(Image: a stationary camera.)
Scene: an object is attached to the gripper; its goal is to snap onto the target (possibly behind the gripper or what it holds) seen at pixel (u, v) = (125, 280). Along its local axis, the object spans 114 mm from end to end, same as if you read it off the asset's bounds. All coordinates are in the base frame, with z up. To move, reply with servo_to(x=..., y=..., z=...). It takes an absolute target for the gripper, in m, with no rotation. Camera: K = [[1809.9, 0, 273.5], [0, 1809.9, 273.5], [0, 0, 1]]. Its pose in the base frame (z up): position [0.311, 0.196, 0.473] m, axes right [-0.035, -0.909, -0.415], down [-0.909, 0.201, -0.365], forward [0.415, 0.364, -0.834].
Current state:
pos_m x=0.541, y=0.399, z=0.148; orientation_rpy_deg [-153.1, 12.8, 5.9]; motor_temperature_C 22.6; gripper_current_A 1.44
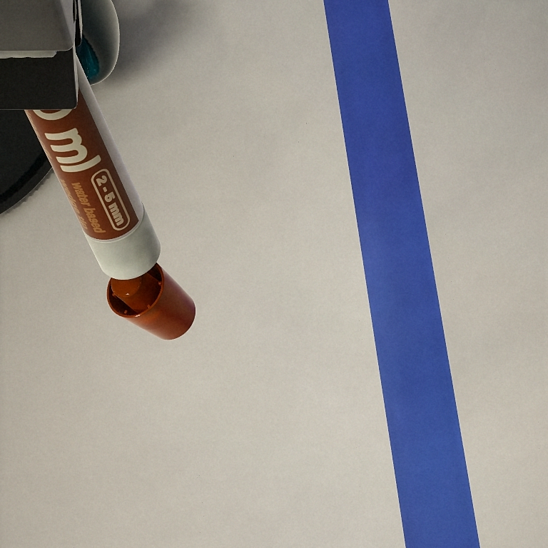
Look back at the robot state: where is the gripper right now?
x=0.541, y=0.399, z=0.148
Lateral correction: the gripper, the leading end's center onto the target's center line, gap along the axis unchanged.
servo_to(x=0.536, y=0.403, z=0.148)
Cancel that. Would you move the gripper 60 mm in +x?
servo_to(x=0.601, y=0.399, z=0.148)
